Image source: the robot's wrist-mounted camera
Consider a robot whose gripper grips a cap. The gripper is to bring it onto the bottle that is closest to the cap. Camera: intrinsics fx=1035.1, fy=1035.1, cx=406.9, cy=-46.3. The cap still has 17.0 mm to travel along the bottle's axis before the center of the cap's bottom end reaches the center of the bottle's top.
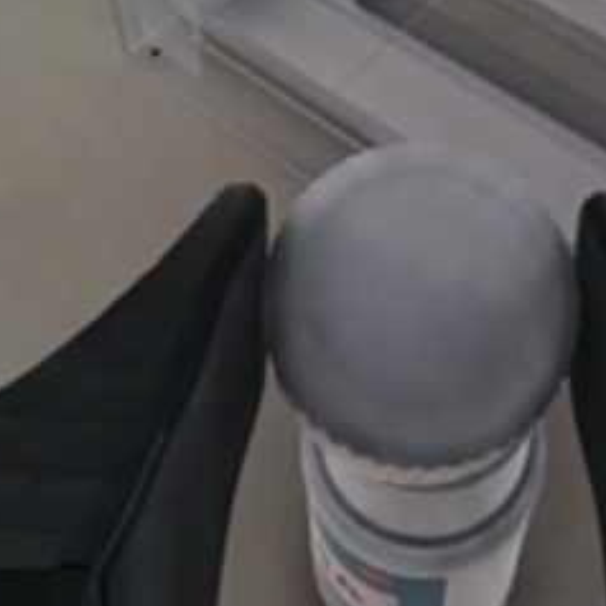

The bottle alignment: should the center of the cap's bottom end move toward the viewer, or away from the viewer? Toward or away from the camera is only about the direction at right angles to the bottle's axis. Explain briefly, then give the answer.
Leading end at [414, 326], bottle at [428, 374]
Gap along the axis ≈ 17.0 mm
Pushed straight on, it lands at [410, 387]
Its miss has a component of 14.6 px toward the viewer
Scale that way ≈ 7.15 px/mm
Offset = 14.6 / 7.15 = 2.0 mm
Answer: away
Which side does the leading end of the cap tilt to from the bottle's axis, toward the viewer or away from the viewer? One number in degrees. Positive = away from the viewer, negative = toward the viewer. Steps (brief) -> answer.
If it were straight, the cap would be seen about 27° from end-on
It's seen about 12° from end-on
Its tail end leans 27 - 12 = 15° toward the viewer, so its leading end points away from the viewer
Answer: +15
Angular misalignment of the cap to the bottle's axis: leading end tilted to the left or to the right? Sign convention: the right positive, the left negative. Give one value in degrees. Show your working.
Leading end at [414, 326]
10 mm back along its center line: [418, 307]
If it were straight, that would be at [417, 285]
The difference has a component of 3.0 px to the right
At about 8.49 px/mm, that's 3.0 / 8.49 = 0.4 mm
Its tail end leans asin(0.4 / 10) = 2° that way, so its leading end points to the left
Answer: -2
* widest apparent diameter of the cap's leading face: 297 px
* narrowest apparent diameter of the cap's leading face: 284 px
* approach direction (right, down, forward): [-0.03, 0.73, 0.68]
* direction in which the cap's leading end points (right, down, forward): [-0.04, 0.53, 0.85]
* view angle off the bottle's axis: 25°
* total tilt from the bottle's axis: 15°
